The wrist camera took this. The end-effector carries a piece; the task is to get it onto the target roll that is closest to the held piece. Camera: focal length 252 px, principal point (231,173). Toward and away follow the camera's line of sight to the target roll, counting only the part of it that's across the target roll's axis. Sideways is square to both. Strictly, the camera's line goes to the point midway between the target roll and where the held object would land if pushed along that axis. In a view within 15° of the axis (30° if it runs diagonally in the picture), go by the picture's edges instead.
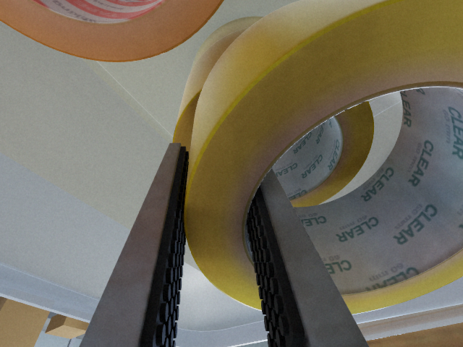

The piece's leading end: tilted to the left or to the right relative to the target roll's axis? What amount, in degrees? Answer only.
6 deg left
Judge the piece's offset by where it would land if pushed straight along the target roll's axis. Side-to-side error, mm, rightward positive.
25 mm
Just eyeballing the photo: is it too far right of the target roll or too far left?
It's too far right.
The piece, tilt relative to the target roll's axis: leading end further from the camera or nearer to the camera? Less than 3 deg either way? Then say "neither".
Further
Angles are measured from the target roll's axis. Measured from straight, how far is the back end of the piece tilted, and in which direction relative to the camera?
7°, toward the camera
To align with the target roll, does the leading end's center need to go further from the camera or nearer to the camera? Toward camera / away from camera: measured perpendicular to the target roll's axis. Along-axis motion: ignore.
Further
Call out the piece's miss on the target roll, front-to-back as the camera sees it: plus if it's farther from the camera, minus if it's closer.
-15 mm
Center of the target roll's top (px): (271,159)
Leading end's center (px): (311,137)
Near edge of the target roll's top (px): (233,67)
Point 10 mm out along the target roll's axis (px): (273,170)
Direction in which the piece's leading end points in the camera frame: [-0.08, -0.56, 0.83]
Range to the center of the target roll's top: 15.6 cm
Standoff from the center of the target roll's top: 1.1 cm
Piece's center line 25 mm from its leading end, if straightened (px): (326,169)
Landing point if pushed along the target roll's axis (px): (306,126)
